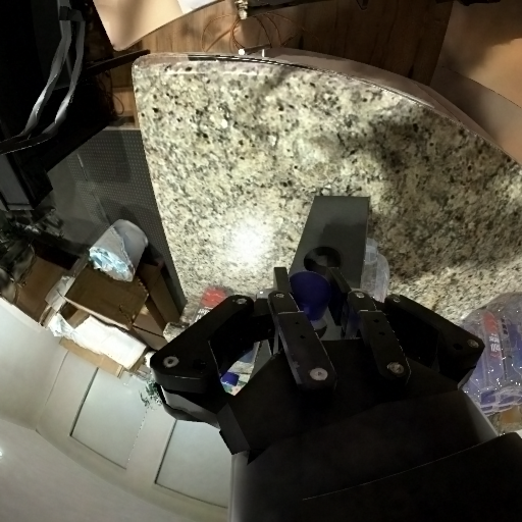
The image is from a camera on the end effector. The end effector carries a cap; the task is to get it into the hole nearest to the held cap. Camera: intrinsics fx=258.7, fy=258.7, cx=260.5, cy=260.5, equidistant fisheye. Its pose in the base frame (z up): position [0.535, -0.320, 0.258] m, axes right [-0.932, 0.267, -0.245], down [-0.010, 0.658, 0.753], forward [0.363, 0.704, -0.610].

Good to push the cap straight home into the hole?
Not yet. Tilt the cap's back end 18.2° to the left, pivoting on its leading end. Shift the cap 3.0 mm to the left and 3.5 mm further from the camera. Then guide it straight in.
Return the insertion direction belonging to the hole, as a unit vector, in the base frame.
[0.00, 1.00, 0.00]
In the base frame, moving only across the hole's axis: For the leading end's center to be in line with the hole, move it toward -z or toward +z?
-z
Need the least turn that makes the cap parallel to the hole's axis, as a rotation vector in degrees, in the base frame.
[-9, 0, 16]
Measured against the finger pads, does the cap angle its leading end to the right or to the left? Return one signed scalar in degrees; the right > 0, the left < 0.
-1.1
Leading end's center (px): [304, 306]
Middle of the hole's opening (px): [304, 324]
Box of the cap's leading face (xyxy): [282, 289, 325, 324]
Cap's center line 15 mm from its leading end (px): [308, 291]
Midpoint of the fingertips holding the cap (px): [304, 282]
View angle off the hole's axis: 28.7°
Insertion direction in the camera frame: [0.27, 0.66, 0.70]
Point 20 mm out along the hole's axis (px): [300, 311]
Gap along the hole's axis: 31.1 mm
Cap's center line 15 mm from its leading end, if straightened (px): [300, 293]
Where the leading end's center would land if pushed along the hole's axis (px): [309, 327]
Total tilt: 18.3°
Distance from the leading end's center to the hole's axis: 4.6 mm
